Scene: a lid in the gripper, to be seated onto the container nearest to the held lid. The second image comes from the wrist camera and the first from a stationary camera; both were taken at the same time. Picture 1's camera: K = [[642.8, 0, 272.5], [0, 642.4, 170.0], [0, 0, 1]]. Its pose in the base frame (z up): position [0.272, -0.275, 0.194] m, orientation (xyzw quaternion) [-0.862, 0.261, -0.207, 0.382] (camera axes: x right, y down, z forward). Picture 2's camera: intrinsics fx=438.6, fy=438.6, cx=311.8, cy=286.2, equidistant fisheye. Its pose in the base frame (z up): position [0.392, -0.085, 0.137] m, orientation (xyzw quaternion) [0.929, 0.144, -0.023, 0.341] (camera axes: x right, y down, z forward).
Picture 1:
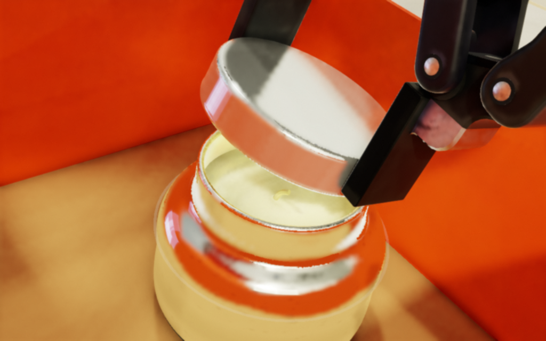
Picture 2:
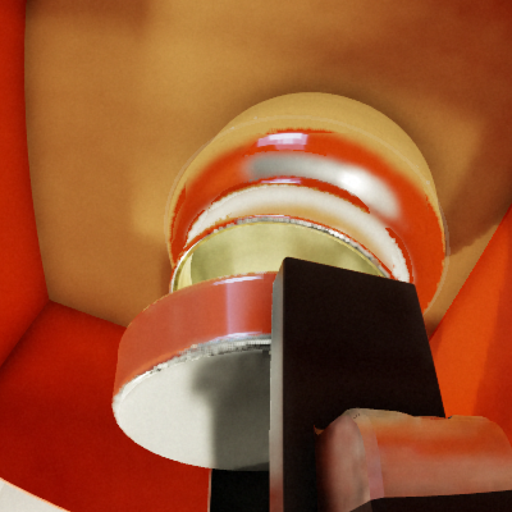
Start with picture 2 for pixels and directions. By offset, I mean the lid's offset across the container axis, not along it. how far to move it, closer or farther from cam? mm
farther, 0.7 mm

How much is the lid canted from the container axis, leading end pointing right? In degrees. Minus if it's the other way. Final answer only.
-17

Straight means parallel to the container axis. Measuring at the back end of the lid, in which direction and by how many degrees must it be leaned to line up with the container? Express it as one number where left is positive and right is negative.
+17°

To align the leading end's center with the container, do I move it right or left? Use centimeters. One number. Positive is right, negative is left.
0.03

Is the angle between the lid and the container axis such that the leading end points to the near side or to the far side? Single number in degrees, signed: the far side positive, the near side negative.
-7

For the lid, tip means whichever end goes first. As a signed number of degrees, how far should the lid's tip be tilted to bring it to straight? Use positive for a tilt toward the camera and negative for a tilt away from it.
-7°

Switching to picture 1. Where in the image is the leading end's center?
(292, 128)

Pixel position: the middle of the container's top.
(286, 166)

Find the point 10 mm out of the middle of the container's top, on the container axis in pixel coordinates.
(292, 142)

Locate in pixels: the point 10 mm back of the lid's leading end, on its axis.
(307, 103)

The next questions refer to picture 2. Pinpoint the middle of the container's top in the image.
(282, 323)

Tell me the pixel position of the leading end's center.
(268, 369)

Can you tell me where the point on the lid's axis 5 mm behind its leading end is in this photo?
(270, 390)

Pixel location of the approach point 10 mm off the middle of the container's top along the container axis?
(274, 354)

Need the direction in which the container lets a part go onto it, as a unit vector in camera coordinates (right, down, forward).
[0.14, -0.63, 0.77]

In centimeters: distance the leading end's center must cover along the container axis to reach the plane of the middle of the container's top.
1.52 cm

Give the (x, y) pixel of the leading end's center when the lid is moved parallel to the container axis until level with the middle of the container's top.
(282, 321)

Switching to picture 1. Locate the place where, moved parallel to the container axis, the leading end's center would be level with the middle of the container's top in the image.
(284, 165)
